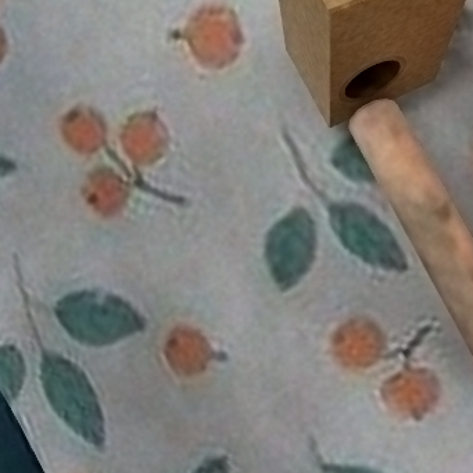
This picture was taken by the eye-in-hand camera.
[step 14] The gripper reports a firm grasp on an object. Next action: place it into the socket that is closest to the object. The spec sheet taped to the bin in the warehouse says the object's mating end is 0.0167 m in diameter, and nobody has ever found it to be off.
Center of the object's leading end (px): x=367, y=106
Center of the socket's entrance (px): x=372, y=79
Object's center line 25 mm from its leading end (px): x=405, y=175
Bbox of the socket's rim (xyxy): [344, 60, 400, 98]
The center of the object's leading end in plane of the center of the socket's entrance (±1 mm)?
No
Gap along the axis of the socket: 3 mm
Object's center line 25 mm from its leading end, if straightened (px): x=406, y=174
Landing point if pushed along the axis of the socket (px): x=362, y=97
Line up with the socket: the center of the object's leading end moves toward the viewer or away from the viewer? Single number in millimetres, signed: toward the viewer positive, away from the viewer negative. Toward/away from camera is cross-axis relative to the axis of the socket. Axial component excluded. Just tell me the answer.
8
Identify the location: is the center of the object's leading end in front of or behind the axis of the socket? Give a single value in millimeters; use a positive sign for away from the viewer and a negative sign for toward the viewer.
8
